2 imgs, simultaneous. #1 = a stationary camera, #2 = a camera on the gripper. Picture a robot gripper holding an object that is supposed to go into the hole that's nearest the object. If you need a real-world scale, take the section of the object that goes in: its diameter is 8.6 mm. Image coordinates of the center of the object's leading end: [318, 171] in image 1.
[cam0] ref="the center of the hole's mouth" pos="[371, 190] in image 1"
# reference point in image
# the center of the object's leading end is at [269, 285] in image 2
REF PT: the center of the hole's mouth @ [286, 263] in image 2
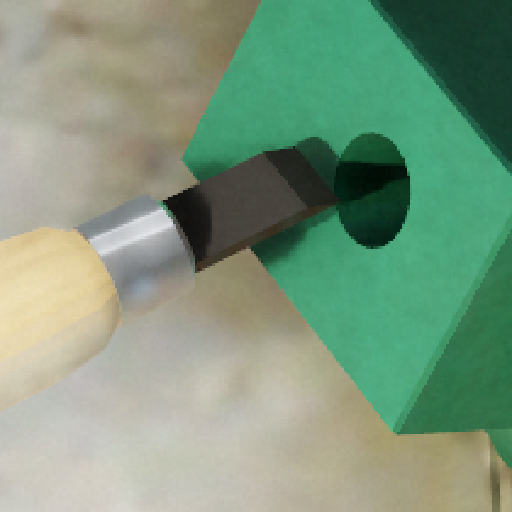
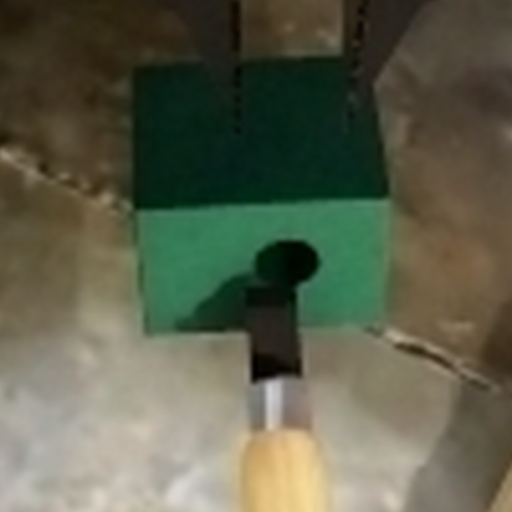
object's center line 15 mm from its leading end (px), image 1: [156, 251]
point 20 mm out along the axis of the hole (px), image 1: [177, 194]
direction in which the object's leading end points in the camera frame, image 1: [0.83, -0.45, 0.34]
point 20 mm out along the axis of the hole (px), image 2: [297, 372]
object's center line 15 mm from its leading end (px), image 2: [278, 393]
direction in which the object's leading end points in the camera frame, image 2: [-0.08, -0.99, 0.10]
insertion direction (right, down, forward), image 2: [-0.07, -0.79, 0.61]
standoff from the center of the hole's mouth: 4 mm
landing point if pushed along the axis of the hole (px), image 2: [268, 265]
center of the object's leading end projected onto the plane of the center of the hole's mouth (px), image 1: [355, 170]

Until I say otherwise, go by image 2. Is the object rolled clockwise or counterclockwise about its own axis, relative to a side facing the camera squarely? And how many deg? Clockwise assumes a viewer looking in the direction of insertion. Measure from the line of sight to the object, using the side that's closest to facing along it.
Can't tell exactly from this view: somewhere between 23° clockwise and 5° counterclockwise. A closer look or another angle would help.

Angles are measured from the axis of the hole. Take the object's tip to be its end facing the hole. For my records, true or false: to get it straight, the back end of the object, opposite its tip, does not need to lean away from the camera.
True

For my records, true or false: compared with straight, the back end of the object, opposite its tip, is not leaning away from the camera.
False

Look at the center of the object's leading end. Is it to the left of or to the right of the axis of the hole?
left

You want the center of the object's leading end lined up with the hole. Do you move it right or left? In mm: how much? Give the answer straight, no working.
right, 3 mm
